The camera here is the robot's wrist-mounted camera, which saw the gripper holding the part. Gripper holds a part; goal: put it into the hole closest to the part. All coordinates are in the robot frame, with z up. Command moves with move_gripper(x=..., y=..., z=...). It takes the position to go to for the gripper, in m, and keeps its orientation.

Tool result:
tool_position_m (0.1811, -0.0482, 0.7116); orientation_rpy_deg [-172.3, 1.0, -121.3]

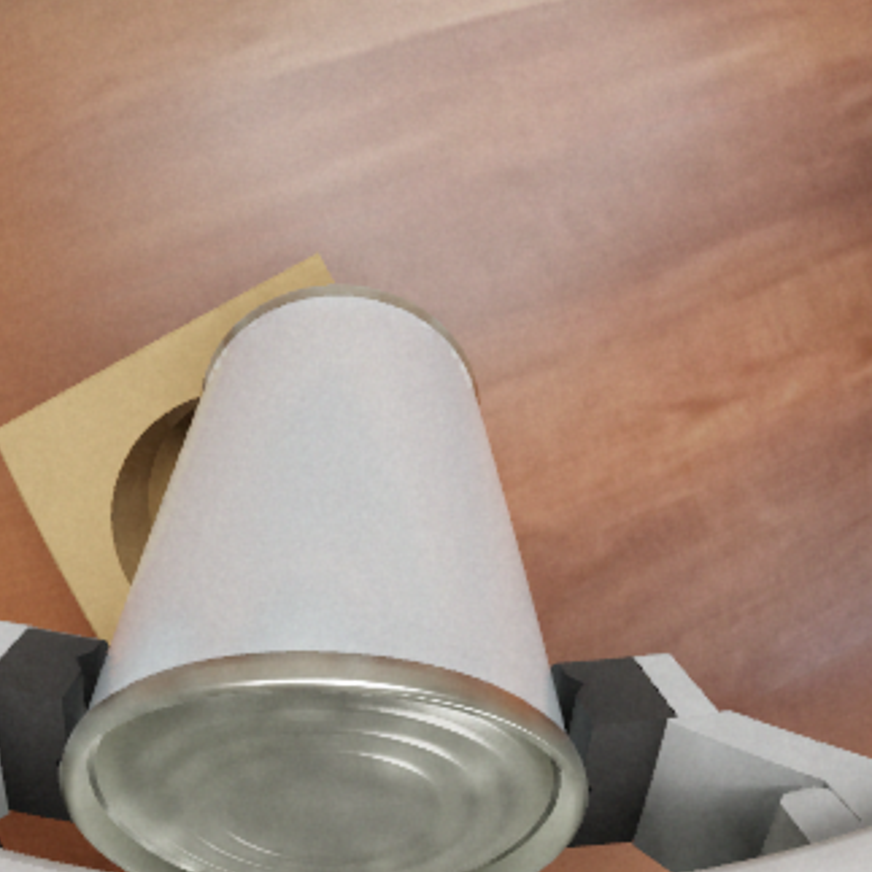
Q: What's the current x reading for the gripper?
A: 0.1811
